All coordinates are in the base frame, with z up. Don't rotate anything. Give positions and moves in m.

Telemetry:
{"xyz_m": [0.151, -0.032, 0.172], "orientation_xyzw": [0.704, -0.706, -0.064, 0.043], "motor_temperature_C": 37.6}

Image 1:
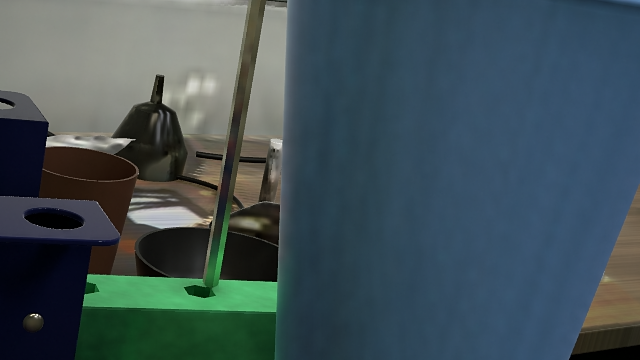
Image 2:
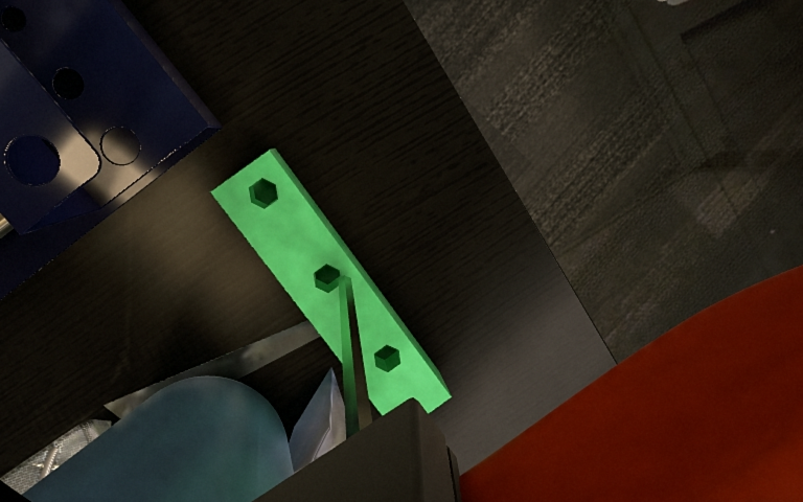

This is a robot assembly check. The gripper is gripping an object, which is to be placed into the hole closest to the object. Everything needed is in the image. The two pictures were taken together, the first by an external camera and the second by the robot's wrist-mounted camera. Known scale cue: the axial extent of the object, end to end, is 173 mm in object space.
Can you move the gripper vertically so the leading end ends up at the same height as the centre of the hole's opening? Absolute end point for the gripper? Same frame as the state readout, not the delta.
[0.151, -0.032, 0.172]

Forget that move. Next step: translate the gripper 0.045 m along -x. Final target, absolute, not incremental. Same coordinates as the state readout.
[0.106, -0.032, 0.172]
